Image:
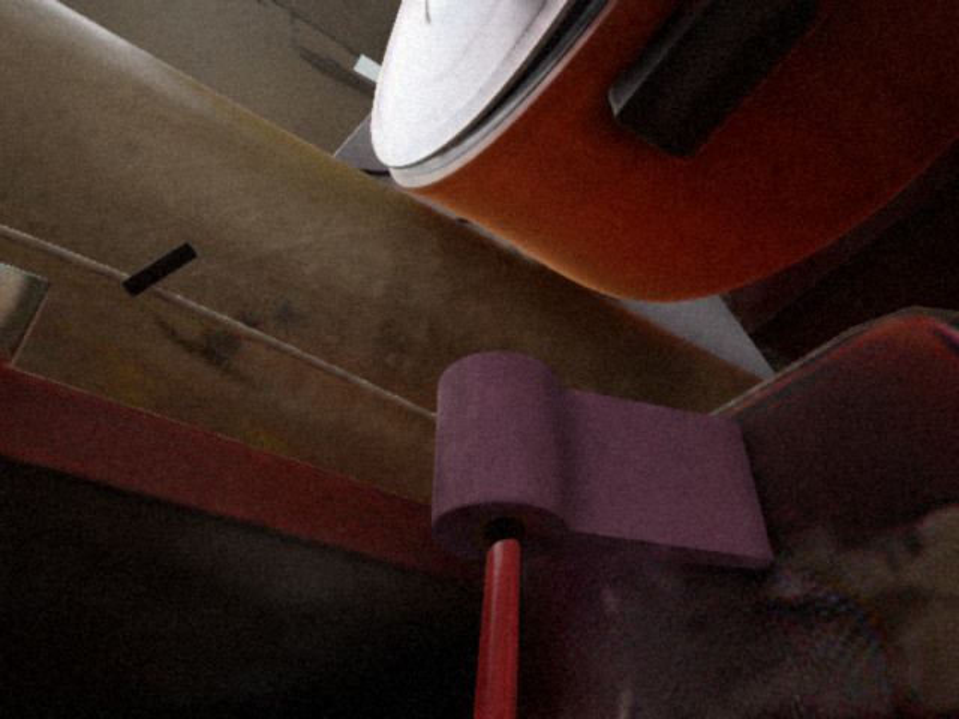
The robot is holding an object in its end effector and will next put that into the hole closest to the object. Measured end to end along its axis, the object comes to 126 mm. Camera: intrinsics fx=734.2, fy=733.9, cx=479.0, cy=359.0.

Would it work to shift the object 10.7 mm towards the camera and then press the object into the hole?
No. That move goes the wrong way. Swing the object's tail end 3 degrees right and 8 degrees away from the camera, pivoting on its leading end. Shift the object 10.7 mm away from the camera. Then slide it straight in.
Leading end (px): (502, 552)
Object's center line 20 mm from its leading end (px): (498, 637)
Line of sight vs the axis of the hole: 64 degrees
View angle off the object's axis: 58 degrees
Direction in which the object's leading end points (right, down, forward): [0.06, -0.68, 0.73]
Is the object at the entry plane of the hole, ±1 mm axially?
No
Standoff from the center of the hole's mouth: 9.5 mm
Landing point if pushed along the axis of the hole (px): (502, 513)
